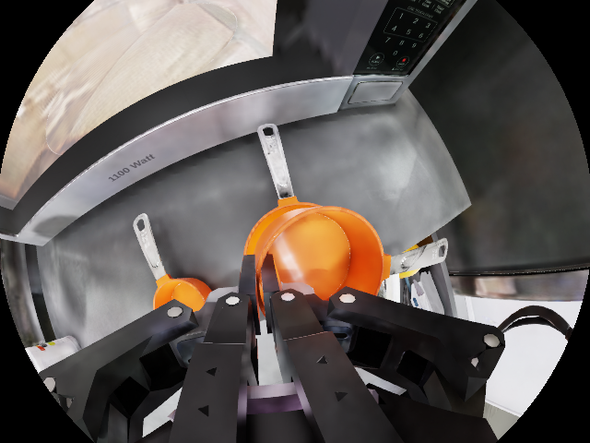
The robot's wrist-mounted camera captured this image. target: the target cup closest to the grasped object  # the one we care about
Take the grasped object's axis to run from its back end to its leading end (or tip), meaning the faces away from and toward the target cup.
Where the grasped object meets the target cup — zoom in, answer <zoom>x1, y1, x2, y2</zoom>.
<zoom>200, 140, 410, 350</zoom>
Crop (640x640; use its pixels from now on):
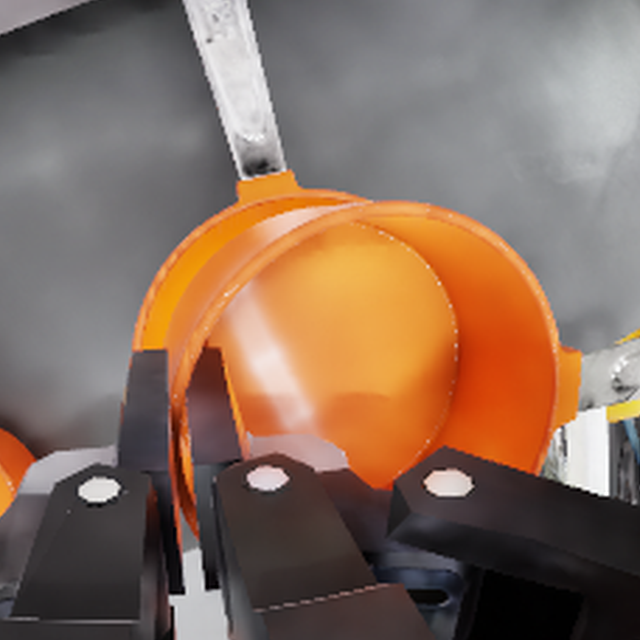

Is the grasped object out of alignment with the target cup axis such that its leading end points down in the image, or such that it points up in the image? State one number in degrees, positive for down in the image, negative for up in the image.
-15

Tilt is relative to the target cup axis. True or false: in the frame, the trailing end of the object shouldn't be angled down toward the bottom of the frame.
True

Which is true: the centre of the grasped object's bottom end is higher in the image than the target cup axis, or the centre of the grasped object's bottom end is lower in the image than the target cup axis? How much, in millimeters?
Lower, 1.2 mm

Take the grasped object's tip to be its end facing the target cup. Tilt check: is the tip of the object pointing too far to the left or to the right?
left
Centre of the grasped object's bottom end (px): (323, 372)
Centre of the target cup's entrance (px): (315, 366)
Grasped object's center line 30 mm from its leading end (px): (381, 418)
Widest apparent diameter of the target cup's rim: 340 px
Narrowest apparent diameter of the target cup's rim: 331 px
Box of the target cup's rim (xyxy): [142, 198, 474, 534]
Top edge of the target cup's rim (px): (313, 195)
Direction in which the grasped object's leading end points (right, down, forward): [-0.28, -0.09, 0.96]
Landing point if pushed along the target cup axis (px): (311, 371)
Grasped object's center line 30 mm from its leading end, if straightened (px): (354, 373)
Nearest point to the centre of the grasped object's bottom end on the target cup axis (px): (327, 366)
